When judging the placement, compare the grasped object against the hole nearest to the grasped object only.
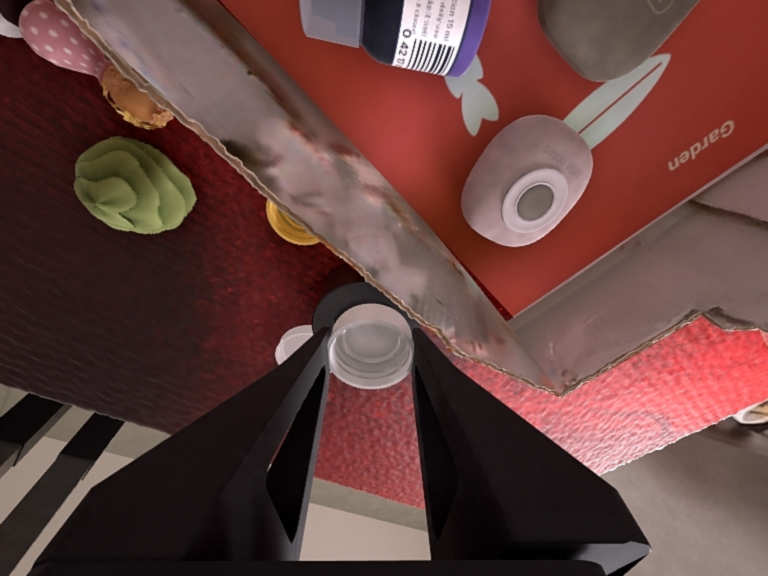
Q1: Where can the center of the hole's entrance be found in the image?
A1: (366, 327)

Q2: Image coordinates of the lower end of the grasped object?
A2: (371, 335)

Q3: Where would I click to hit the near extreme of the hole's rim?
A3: (364, 299)

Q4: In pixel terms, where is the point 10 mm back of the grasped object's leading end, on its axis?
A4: (371, 350)

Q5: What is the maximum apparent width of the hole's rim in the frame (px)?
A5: 68

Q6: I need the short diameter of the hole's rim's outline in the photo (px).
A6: 52

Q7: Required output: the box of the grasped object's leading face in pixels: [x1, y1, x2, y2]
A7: [333, 302, 410, 364]

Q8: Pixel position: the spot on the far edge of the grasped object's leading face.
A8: (373, 364)

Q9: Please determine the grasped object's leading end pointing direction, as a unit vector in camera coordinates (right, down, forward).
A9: [-0.01, -0.46, 0.89]

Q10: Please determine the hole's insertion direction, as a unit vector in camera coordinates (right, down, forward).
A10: [-0.09, -0.54, 0.84]

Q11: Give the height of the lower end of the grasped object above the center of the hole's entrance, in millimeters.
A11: 31.7

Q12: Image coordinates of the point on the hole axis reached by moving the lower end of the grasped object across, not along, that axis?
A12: (369, 371)

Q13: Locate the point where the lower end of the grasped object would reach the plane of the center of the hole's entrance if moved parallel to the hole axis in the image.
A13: (368, 294)

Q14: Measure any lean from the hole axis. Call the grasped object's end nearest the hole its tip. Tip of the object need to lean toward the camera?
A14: Yes

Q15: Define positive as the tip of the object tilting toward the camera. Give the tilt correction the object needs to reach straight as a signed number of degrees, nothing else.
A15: 5

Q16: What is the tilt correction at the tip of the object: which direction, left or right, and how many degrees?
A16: Left, 4°

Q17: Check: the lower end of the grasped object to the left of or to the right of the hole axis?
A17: right

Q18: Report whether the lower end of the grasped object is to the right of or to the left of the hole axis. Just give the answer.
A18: right

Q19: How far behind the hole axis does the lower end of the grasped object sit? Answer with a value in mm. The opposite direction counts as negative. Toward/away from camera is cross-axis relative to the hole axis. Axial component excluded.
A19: -22.3

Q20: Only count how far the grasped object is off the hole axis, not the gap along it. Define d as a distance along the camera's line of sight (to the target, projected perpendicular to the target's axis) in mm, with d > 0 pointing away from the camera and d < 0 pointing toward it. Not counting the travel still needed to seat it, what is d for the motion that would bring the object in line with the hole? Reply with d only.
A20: 22.3
